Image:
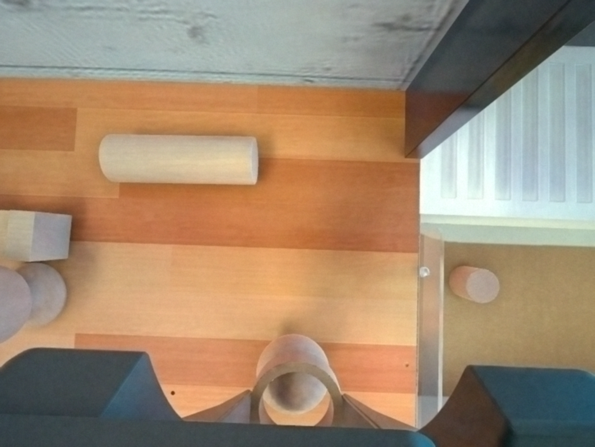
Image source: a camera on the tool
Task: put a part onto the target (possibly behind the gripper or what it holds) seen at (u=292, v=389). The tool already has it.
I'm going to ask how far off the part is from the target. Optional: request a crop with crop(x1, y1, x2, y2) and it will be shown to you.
crop(210, 297, 360, 447)
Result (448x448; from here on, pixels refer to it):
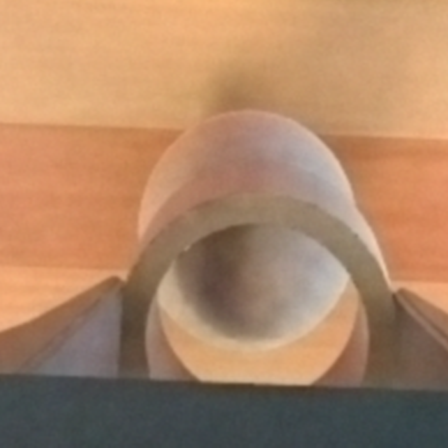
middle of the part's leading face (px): (257, 292)
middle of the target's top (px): (245, 275)
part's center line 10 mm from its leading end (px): (257, 322)
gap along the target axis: 6.9 mm
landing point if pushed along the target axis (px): (258, 273)
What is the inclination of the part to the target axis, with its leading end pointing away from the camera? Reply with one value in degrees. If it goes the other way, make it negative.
3
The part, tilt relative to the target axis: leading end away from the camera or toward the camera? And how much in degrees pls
3° away
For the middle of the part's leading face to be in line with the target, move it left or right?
left
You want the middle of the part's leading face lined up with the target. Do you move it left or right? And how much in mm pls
2.1 mm left
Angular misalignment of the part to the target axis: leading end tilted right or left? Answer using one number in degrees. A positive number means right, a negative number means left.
0
